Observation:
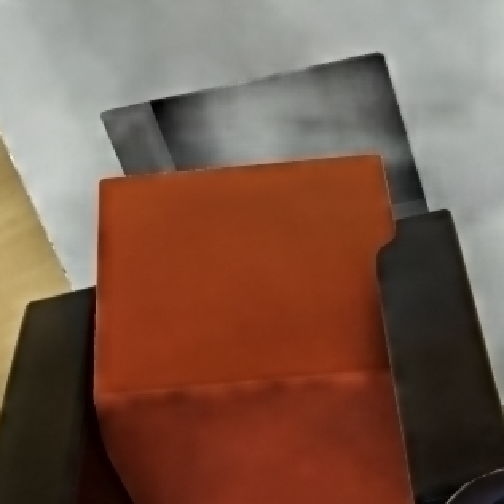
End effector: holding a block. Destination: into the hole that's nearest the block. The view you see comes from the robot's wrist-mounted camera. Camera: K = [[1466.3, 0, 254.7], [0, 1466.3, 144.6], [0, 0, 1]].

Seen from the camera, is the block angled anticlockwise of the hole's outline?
No
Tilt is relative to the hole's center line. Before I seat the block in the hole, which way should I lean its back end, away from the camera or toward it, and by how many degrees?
Toward the camera, by 6 degrees.
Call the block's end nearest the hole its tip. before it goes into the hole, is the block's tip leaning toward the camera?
yes
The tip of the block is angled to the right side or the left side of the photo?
It is angled to the left side.
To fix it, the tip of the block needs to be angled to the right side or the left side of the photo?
It needs to be angled to the right side.
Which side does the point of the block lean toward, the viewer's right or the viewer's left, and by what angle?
The viewer's left, 9°
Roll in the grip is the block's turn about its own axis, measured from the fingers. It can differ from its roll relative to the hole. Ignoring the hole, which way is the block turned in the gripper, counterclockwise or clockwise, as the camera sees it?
It's turned clockwise in the gripper.
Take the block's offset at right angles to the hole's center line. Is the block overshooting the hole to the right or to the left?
left
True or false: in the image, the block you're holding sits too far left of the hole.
True
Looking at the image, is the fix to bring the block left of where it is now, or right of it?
The fix is to bring it right.
